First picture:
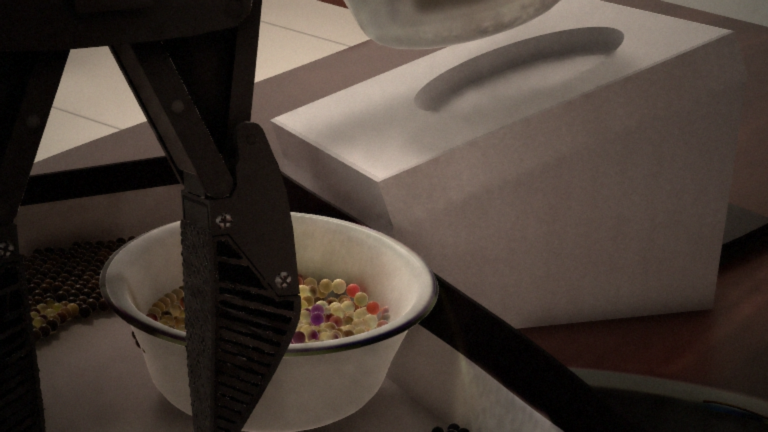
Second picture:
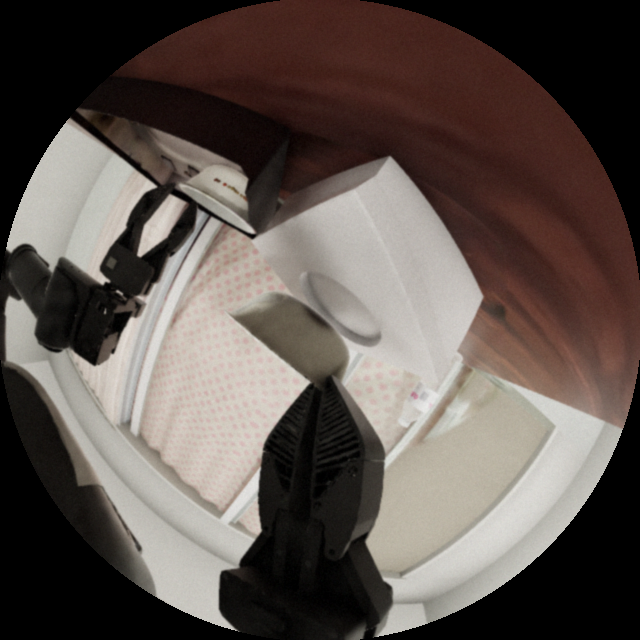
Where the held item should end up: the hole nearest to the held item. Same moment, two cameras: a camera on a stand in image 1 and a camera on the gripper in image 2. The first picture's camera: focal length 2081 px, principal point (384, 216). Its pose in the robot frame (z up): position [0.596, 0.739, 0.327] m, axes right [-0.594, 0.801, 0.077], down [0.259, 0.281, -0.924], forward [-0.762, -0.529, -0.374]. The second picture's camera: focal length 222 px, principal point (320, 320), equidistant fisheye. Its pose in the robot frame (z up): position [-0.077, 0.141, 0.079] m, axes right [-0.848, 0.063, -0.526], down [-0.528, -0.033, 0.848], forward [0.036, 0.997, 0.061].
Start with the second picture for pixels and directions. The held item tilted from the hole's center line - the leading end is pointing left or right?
left

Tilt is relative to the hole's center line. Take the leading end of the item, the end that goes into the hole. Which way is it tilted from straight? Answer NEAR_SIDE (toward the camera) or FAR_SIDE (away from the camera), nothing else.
NEAR_SIDE

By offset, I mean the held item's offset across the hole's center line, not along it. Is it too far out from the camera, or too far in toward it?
Too far in toward the camera, 7 mm.
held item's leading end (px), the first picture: (473, 29)
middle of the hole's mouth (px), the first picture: (517, 67)
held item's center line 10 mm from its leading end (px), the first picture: (467, 5)
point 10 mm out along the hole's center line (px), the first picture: (510, 44)
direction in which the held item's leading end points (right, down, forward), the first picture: [0.25, 0.93, 0.26]
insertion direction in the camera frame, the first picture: [0.32, 0.90, 0.29]
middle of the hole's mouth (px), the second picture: (337, 312)
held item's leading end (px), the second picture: (313, 319)
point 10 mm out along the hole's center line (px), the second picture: (330, 320)
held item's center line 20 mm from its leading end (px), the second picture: (297, 339)
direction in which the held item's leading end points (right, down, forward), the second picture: [0.61, -0.75, 0.26]
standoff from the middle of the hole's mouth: 21 mm
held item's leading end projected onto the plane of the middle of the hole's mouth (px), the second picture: (330, 301)
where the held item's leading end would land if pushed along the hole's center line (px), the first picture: (489, 79)
